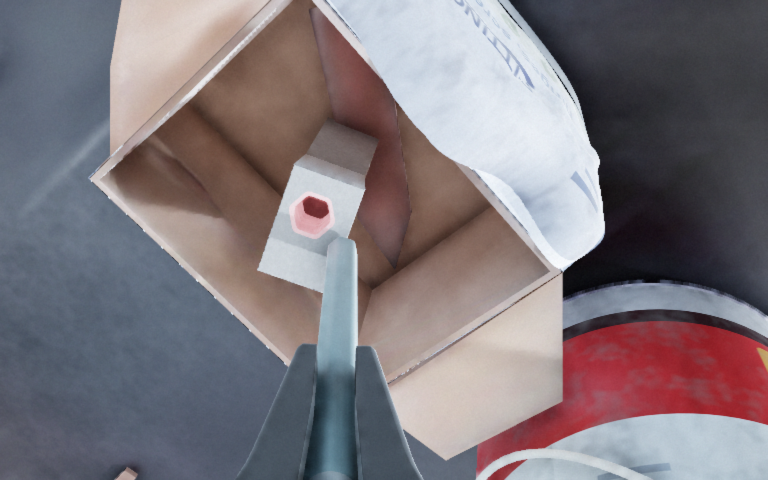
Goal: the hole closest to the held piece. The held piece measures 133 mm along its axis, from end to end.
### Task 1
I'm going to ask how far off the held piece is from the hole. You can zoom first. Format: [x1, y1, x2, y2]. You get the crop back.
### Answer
[250, 190, 410, 350]
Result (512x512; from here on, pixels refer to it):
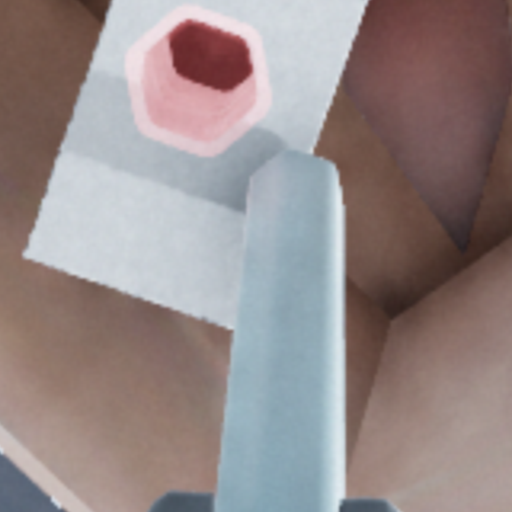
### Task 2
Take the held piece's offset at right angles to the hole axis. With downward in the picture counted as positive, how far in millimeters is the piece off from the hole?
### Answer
+9.9 mm
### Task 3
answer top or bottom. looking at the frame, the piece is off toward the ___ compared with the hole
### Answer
bottom
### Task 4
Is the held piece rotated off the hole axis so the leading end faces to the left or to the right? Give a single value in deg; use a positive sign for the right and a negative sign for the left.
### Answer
0
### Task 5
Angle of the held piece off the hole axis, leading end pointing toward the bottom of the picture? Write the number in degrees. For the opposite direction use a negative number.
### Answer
-8
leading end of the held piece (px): (296, 192)
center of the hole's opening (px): (198, 81)
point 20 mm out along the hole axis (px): (182, 114)
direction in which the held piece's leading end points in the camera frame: [-0.03, -0.31, 0.95]
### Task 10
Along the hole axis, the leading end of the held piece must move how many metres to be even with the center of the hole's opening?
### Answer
Hard to tell when looking along the axis: about 0.0000 to 0.0060 m. A look from the side would settle it.
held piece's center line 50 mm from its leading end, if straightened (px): (278, 319)
